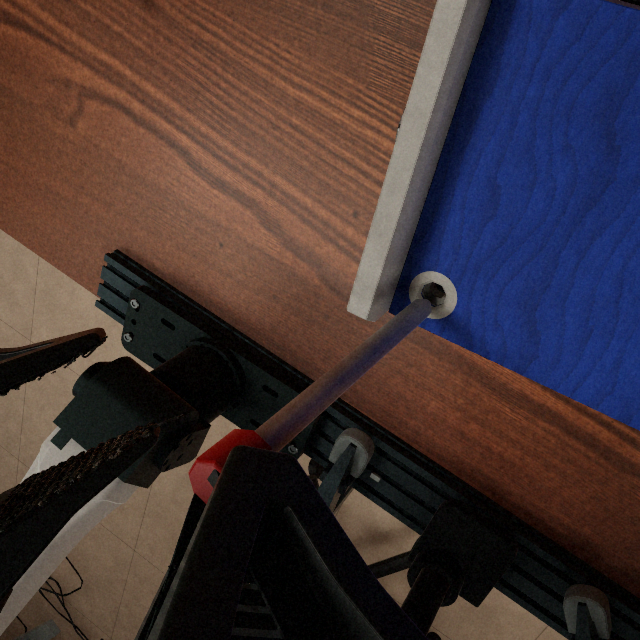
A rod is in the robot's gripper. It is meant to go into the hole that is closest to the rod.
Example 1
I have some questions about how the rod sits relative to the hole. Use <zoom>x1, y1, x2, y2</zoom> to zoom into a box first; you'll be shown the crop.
<zoom>390, 250, 490, 350</zoom>
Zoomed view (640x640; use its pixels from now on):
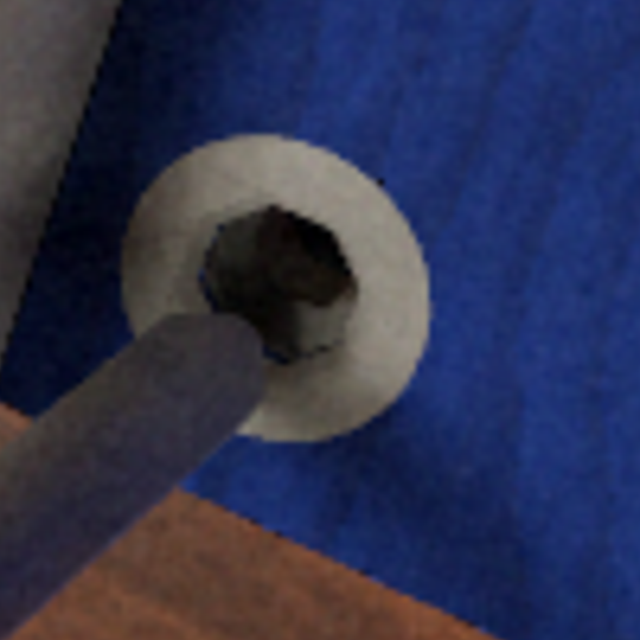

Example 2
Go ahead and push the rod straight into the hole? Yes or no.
No. Shift the rod 1.0 mm to the right and 2.4 mm toward the top of the picture. Then slide it straight in.
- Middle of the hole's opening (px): x=272, y=290
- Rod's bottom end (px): x=235, y=344
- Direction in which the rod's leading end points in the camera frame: [0.50, -0.34, 0.80]
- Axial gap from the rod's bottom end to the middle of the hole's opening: 2.8 mm
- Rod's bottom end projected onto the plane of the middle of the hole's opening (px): x=253, y=327
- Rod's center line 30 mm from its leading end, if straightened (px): x=28, y=548
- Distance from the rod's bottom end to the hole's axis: 2.6 mm
